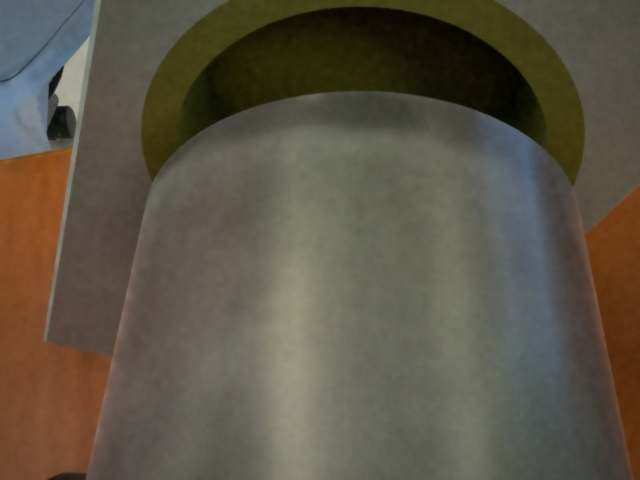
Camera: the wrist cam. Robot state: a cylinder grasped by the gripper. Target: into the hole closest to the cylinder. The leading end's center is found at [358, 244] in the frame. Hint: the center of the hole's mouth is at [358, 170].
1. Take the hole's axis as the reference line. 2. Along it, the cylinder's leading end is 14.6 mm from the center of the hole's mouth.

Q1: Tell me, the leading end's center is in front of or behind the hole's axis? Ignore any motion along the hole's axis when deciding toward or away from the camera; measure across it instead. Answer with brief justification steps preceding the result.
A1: Leading end at [358, 244], hole at [358, 170]
Gap along the axis ≈ 14.6 mm
Pushed straight in, it lands at [360, 149]
Its miss has a component of 21.1 px toward the viewer
Scale that way ≈ 6.07 px/mm
Offset = 21.1 / 6.07 = 3.5 mm
Answer: in front
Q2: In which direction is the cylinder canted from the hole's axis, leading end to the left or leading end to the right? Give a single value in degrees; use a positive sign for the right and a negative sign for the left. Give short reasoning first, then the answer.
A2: Leading end at [358, 244]
20 mm back along its center line: [355, 432]
If it were straight, that would be at [353, 423]
The difference has a component of 3.1 px to the right
At about 11.46 px/mm, that's 3.1 / 11.46 = 0.3 mm
Its rear end leans asin(0.3 / 20) = 1° that way, so its leading end points to the left
Answer: -1
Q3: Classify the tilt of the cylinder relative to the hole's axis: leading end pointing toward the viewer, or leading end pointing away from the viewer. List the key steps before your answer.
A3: Leading end at [358, 244]
20 mm back along its center line: [355, 432]
If it were straight, that would be at [353, 423]
The difference has a component of 9.8 px away from the viewer
At about 4.96 px/mm, that's 9.8 / 4.96 = 2.0 mm
Its rear end leans asin(2.0 / 20) = 6° that way, so its leading end points toward the viewer
Answer: toward
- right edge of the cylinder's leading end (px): [570, 249]
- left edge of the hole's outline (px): [177, 166]
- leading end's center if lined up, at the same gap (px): [355, 265]
